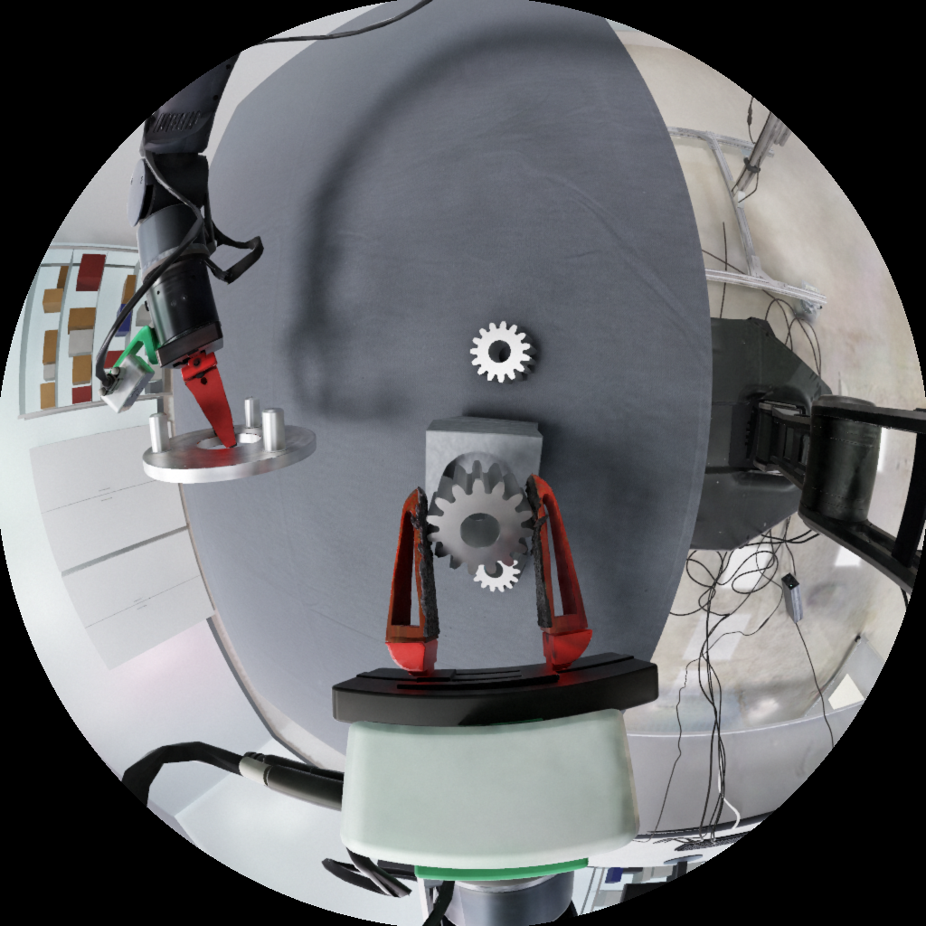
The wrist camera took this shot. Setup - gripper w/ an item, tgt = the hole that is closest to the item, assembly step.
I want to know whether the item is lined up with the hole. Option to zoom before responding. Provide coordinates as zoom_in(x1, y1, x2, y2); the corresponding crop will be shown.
zoom_in(340, 360, 570, 590)
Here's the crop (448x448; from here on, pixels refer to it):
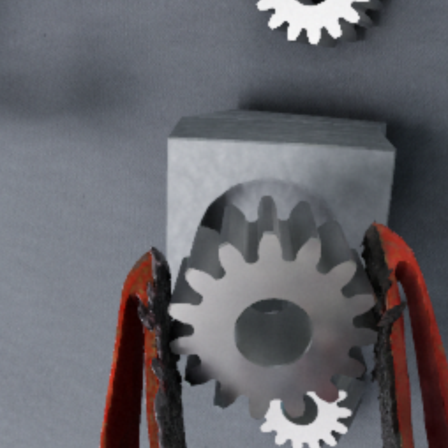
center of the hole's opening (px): [267, 248]
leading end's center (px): [270, 283]
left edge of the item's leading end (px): [179, 285]
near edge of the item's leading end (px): [268, 195]
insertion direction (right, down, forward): [0.04, -0.30, 0.95]
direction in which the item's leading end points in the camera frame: [0.02, -0.28, 0.96]
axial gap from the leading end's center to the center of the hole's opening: 41.7 mm
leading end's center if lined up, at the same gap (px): [268, 313]
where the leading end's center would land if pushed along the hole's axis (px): [269, 222]
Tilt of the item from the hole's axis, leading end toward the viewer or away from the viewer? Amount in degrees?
1° away
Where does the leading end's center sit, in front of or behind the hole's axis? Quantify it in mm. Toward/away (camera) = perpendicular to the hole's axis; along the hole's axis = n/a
8.1 mm in front
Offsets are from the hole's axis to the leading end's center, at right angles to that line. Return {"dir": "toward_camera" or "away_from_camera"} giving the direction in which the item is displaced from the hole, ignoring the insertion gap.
{"dir": "toward_camera"}
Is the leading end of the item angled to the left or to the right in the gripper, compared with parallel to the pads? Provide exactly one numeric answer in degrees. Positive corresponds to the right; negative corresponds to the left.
-1
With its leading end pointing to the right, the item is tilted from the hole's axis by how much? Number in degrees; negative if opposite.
-1
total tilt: 2°
